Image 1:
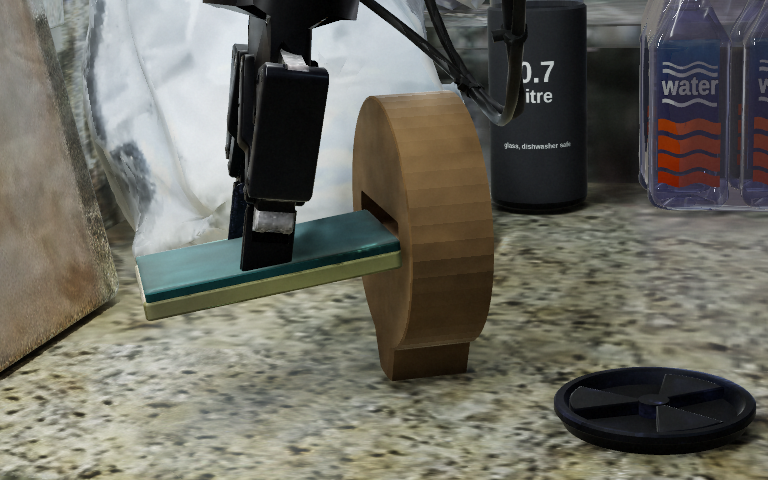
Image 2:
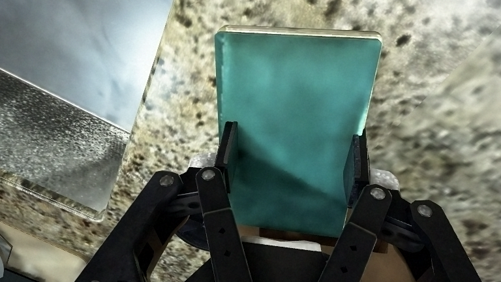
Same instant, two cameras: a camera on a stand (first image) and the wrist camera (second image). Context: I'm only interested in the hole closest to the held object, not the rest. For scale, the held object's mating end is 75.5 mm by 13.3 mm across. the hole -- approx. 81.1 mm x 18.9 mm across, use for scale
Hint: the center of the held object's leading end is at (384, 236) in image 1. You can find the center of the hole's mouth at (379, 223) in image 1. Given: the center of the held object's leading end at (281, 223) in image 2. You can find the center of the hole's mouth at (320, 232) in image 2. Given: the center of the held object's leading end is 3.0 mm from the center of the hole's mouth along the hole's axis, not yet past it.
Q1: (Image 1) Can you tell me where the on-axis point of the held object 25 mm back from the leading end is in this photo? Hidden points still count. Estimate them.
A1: (334, 247)
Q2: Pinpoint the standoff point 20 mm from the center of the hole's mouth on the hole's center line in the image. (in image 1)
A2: (339, 227)
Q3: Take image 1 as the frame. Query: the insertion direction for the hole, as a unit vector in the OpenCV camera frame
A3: [0.97, -0.09, 0.22]
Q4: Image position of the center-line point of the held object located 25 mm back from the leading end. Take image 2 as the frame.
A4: (284, 192)
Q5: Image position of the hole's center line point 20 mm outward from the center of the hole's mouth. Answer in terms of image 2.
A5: (324, 211)
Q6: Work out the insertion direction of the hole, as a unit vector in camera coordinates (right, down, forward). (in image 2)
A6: [0.02, 0.80, 0.60]
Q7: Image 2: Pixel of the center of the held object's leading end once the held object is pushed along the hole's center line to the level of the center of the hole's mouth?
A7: (281, 226)
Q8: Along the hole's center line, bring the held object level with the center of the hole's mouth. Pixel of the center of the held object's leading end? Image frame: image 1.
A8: (390, 235)
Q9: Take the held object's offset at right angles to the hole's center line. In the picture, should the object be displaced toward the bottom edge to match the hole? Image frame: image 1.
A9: No
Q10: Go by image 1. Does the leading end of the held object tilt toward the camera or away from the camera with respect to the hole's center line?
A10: toward
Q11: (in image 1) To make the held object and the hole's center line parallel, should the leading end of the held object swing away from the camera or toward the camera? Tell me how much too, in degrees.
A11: 2° away
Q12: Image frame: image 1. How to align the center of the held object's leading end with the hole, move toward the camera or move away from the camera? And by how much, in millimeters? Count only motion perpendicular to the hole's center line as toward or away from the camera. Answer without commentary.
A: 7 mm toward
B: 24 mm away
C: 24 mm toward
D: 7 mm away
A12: B
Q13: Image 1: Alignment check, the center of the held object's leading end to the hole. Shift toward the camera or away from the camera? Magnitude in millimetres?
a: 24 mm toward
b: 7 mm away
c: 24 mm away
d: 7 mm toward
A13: c
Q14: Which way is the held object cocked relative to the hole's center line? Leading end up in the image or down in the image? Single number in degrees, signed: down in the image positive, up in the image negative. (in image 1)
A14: -7
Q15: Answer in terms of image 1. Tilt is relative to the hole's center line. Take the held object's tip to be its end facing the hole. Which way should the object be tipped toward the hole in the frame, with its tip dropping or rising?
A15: dropping
